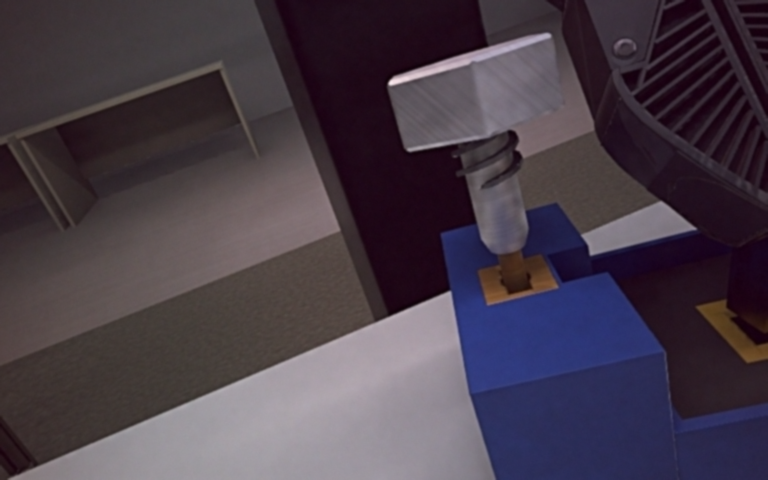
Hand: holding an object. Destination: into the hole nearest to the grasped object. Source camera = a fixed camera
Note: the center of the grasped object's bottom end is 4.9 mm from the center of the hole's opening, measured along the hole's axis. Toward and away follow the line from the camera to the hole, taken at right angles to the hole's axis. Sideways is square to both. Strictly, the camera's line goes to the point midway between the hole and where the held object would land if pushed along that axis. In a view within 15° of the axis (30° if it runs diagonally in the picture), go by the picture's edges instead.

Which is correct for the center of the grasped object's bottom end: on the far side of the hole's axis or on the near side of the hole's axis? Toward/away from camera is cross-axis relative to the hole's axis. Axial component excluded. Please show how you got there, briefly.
Lower end at (751, 316), hole at (753, 324)
Gap along the axis ≈ 4.9 mm
Pushed straight in, it lands at (751, 331)
Its miss has a component of 7.3 px to the near side
Scale that way ≈ 2.34 px/mm
Offset = 7.3 / 2.34 = 3.1 mm
Answer: near side
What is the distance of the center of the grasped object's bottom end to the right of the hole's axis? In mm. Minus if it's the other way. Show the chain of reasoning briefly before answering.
Lower end at (751, 316), hole at (753, 324)
Gap along the axis ≈ 4.9 mm
Pushed straight in, it lands at (751, 331)
Its miss has a component of 2.3 px left
Scale that way ≈ 4.58 px/mm
Offset = 2.3 / 4.58 = 0.5 mm
Answer: -0.5
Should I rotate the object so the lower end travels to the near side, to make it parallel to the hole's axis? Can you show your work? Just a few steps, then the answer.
If it were straight, the object would be seen about 53° from end-on
It's seen about 45° from end-on
Its top leans 53 - 45 = 8° to the near side, so its lower end points to the far side
Answer: yes
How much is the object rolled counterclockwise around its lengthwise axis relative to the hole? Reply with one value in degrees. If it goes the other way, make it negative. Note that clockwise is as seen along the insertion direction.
18
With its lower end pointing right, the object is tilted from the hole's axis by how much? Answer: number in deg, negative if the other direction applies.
-4
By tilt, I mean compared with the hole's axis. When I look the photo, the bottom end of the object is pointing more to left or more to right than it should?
left
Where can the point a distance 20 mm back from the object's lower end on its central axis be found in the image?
(757, 257)
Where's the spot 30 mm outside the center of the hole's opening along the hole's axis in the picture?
(752, 226)
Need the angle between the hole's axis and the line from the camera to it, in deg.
52°
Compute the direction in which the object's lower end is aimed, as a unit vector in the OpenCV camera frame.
[0.30, 0.78, 0.55]
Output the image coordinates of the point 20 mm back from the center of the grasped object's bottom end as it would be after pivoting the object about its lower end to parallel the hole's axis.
(750, 250)
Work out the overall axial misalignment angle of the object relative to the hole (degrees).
9°
